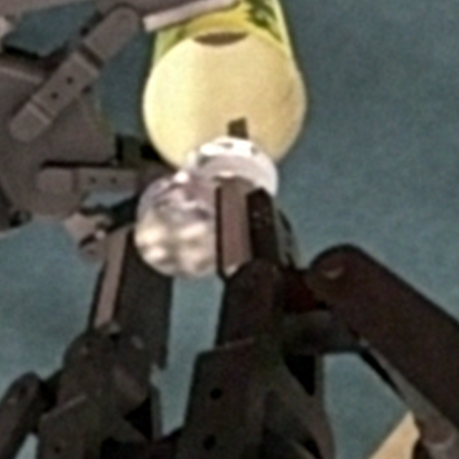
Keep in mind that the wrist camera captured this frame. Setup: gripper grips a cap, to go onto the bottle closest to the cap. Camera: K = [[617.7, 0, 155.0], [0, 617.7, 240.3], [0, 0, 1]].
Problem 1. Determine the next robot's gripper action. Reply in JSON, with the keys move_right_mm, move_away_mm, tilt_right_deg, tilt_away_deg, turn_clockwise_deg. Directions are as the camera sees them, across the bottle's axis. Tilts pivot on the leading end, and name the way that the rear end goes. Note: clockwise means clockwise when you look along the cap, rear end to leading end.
{"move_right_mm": 11.8, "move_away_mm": 6.8, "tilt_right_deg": 2, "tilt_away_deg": 1, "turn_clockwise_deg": 0}
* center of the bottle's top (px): x=227, y=204
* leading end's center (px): x=187, y=214
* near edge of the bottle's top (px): x=227, y=169
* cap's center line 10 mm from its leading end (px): x=185, y=236
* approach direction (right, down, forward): [0.05, -0.63, 0.77]
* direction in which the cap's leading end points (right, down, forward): [0.09, -0.62, 0.78]
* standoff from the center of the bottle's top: 14 mm
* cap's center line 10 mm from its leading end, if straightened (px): x=186, y=237
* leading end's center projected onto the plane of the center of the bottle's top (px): x=188, y=187
